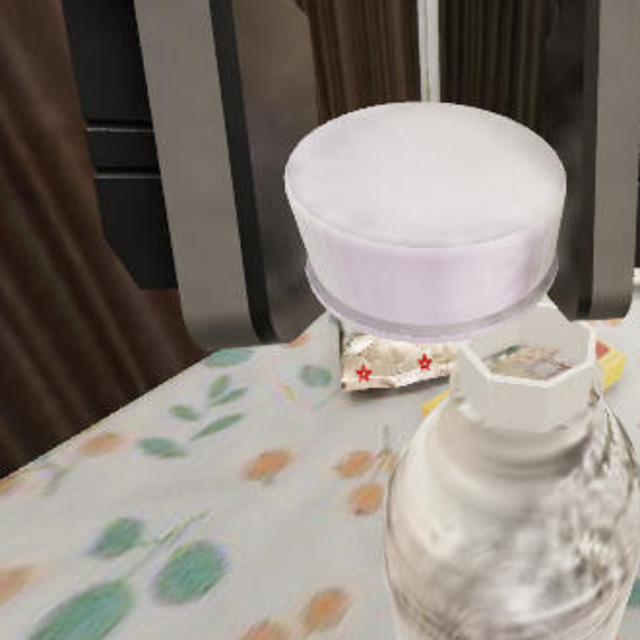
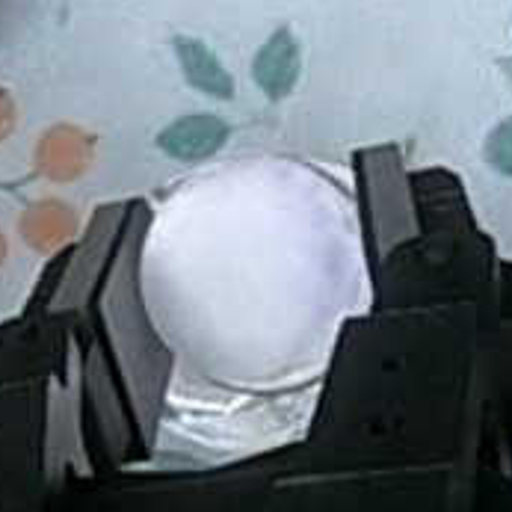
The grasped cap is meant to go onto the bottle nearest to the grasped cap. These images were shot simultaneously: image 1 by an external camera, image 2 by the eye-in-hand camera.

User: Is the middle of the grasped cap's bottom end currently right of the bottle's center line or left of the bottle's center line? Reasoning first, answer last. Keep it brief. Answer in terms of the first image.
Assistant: Leading end at (442, 248), bottle at (531, 337)
Gap along the axis ≈ 23.2 mm
Pushed straight on, it lands at (448, 377)
Its miss has a component of 81.5 px left
Scale that way ≈ 5.94 px/mm
Offset = 81.5 / 5.94 = 13.7 mm
Answer: left

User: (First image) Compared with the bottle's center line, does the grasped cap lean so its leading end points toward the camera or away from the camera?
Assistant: away

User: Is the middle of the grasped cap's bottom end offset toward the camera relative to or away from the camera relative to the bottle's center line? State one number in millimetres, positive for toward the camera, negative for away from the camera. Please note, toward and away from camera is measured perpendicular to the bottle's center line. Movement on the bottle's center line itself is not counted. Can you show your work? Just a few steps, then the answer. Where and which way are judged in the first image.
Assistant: The first image: leading end at (442, 248), bottle at (531, 337)
The second image: leading end at (268, 284), bottle at (208, 337)
Let g be the gap along the axis, d the offset away from the first image's camera, and s the offset to the right in the first image
s ≈ -13.7 mm
In the first image it looks 11.3 mm out along the axis: 0.78 g + 0.62 d + 0.07 s = 11.3
In the second image it looks 0.2 mm across the axis (down is positive): 0.81 d - 0.58 s = 0.2
Solving: g = 23.3 mm, d = -9.6 mm
Answer: 9.6

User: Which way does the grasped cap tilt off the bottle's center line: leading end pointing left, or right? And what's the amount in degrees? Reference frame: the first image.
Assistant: 1° left

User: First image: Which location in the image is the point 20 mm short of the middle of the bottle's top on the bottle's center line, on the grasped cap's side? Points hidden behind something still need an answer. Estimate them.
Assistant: (537, 240)

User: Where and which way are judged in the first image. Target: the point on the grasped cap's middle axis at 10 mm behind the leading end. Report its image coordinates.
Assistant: (438, 186)

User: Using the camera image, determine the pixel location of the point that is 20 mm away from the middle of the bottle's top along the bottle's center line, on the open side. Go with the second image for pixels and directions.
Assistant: (185, 358)

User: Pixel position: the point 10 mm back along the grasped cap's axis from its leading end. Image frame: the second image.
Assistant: (256, 272)

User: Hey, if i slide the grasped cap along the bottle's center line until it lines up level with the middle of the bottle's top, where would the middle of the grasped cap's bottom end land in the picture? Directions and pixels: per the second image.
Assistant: (286, 268)

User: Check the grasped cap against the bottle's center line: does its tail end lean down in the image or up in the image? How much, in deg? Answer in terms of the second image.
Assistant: 15° up

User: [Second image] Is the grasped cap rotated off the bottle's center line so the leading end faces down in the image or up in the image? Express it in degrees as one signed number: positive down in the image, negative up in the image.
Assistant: 15
